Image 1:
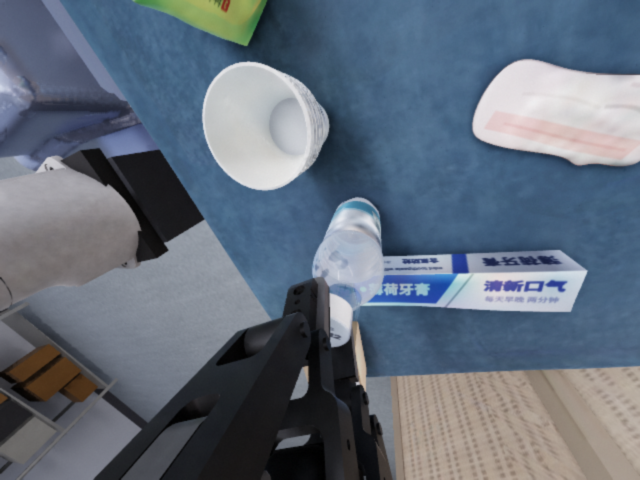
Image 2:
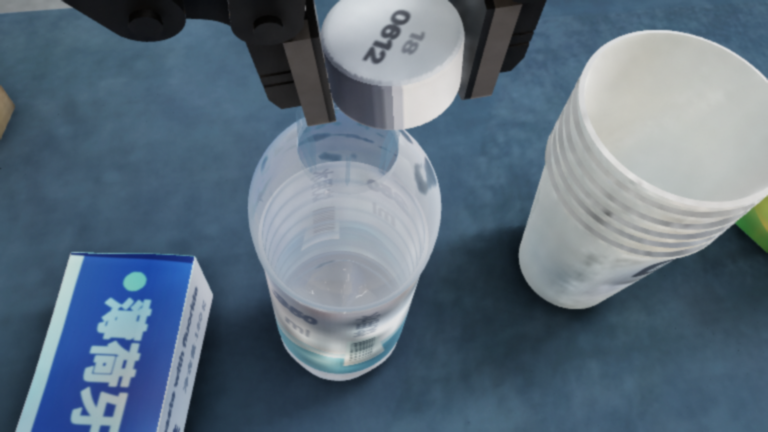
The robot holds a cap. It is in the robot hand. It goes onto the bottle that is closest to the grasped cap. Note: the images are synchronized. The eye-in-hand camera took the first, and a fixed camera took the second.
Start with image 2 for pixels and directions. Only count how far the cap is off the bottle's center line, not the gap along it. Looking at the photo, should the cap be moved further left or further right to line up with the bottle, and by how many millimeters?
Further left, 10 mm
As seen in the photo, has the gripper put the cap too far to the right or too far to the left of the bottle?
It has put it too far to the right.
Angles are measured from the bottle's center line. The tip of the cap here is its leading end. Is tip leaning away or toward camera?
toward
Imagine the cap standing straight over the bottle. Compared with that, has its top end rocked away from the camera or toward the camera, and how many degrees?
Away from the camera, 2 degrees.
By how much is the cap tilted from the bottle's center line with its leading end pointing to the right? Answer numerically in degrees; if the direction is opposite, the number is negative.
+7
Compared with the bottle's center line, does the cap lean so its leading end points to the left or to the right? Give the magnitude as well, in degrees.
right, 7 degrees
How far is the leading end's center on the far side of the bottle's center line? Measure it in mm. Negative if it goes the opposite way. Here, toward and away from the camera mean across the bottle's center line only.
+5
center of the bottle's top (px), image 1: (340, 311)
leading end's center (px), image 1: (327, 308)
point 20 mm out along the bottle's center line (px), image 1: (335, 337)
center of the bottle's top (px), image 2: (349, 113)
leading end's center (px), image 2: (394, 80)
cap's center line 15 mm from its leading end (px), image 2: (391, 31)
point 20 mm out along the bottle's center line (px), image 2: (352, 55)
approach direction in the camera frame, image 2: [-0.07, 0.47, 0.88]
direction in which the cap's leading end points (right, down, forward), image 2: [0.04, 0.50, 0.87]
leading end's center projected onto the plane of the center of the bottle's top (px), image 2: (391, 100)
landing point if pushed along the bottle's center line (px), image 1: (329, 300)
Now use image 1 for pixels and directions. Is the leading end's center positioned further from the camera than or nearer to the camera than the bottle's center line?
nearer
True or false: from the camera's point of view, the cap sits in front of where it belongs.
True
